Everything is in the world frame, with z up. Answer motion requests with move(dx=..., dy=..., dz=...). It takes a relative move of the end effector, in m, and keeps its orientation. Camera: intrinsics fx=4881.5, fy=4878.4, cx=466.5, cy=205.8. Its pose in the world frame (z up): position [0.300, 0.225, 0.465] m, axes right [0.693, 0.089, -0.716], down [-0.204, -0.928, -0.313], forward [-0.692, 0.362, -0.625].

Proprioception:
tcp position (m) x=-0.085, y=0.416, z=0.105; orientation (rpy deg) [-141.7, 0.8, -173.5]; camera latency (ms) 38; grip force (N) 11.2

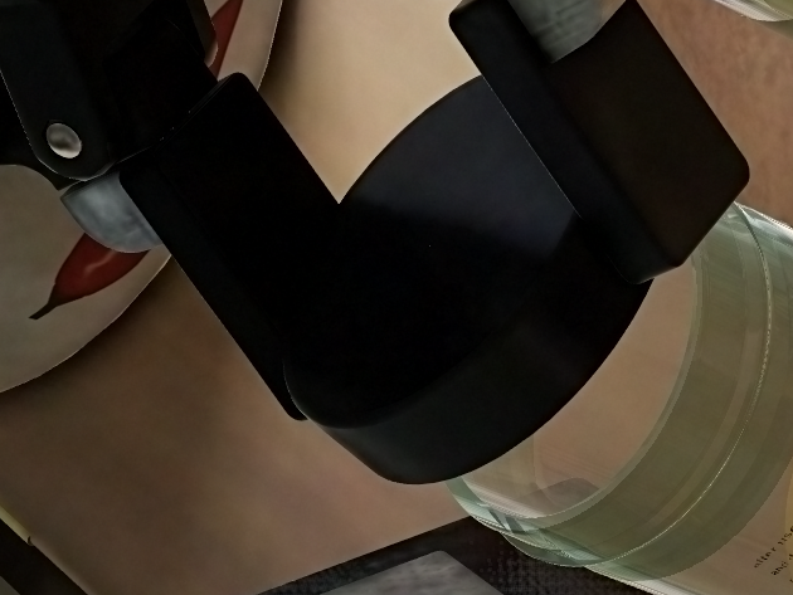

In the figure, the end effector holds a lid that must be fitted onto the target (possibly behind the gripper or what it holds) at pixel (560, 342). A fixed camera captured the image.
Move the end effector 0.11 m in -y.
move(dx=0.000, dy=-0.110, dz=0.000)
